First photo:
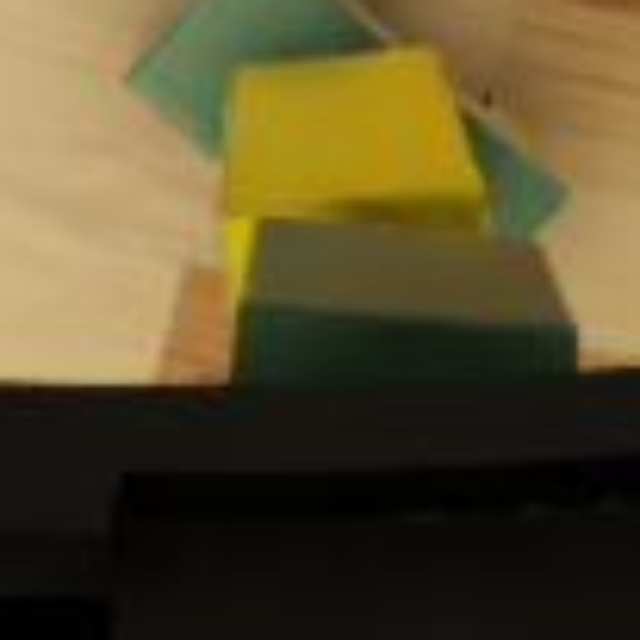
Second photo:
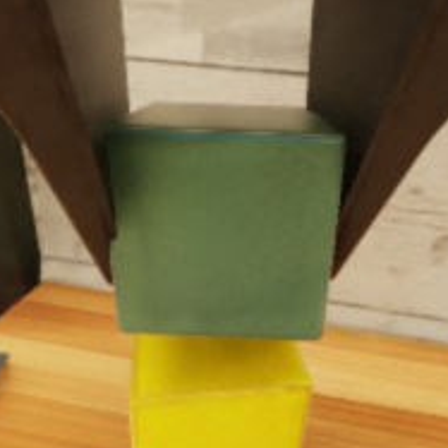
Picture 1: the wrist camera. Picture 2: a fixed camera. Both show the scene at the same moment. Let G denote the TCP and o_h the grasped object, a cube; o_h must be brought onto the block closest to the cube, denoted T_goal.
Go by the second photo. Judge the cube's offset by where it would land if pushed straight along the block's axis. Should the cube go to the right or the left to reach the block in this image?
The left
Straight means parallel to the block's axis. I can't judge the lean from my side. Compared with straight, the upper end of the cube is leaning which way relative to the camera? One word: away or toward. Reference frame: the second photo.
away
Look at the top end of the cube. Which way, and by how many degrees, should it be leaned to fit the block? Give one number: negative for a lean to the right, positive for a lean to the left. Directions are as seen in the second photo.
-2°
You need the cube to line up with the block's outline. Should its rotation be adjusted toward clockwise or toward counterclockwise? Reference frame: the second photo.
It should be adjusted toward counterclockwise.
